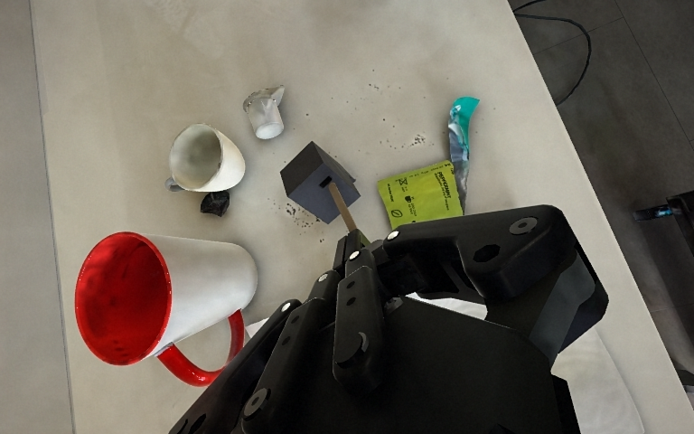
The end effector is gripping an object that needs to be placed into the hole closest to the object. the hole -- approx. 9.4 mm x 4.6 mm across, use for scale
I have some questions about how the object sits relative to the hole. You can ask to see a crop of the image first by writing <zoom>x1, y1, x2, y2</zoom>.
<zoom>280, 130, 380, 230</zoom>
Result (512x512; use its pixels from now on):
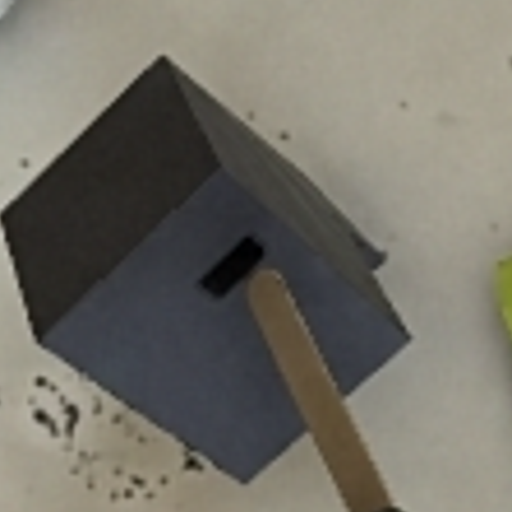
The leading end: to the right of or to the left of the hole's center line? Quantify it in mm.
right, 2.5 mm
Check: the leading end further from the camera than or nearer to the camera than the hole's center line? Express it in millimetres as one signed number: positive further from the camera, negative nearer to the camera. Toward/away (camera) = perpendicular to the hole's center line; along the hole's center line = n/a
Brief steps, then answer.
Leading end at (257, 276), hole at (233, 268)
Gap along the axis ≈ 1.2 mm
Pushed straight in, it lands at (255, 271)
Its miss has a component of 12.4 px further from the camera
Scale that way ≈ 6.01 px/mm
Offset = 12.4 / 6.01 = 2.1 mm
Answer: 2.1
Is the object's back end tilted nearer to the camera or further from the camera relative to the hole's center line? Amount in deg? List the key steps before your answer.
Leading end at (257, 276)
30 mm back along its center line: (336, 440)
If it were straight, that would be at (327, 413)
The difference has a component of 31.5 px further from the camera
At about 5.95 px/mm, that's 31.5 / 5.95 = 5.3 mm
Its back end leans asin(5.3 / 30) = 10° that way, so its leading end points nearer to the camera
Answer: further, 10°
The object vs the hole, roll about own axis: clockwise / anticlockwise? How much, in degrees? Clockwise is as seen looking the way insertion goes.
Hard to tell from this view: somewhere between 10° clockwise and 20° anticlockwise. I'd look again from closer, or from another side.
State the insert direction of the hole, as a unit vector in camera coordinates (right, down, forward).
[-0.32, -0.63, 0.71]
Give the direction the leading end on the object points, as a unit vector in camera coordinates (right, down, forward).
[-0.36, -0.74, 0.57]
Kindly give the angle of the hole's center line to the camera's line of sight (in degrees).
37°
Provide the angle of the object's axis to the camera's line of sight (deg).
48°
